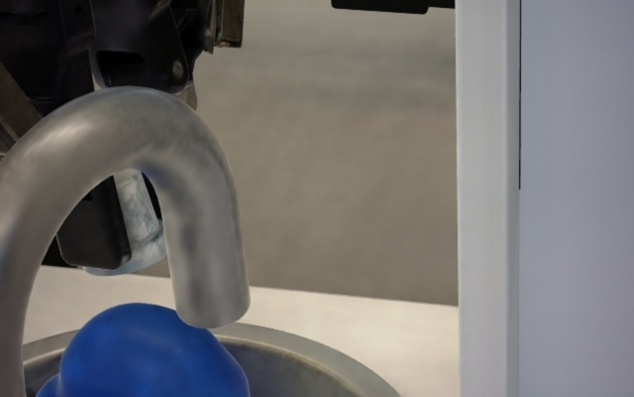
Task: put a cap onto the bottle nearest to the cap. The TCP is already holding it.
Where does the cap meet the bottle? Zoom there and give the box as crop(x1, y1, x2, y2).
crop(30, 217, 210, 397)
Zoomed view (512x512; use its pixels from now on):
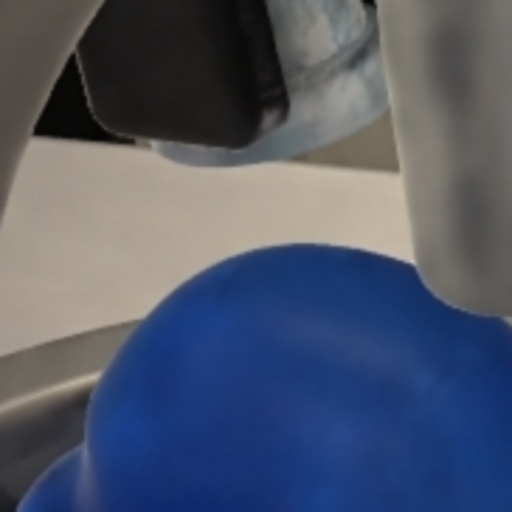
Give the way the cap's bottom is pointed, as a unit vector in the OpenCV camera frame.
[0.21, 0.91, 0.35]
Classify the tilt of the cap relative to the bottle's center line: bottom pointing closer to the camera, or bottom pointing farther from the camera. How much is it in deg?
closer, 9°
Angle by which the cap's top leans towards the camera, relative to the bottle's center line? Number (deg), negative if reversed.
-9
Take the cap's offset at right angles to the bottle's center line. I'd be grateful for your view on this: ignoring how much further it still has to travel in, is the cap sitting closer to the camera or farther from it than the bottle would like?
farther
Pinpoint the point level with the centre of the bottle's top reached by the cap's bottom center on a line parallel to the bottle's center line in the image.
(289, 264)
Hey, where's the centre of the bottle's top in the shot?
(305, 275)
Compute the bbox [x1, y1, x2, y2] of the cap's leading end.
[152, 60, 401, 169]
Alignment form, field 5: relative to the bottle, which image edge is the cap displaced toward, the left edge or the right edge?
Left edge
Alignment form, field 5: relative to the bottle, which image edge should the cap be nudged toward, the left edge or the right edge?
Right edge
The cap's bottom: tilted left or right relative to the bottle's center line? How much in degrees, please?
right, 9°
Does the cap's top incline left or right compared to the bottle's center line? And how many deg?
left, 9°
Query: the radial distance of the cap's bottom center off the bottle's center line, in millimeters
3 mm
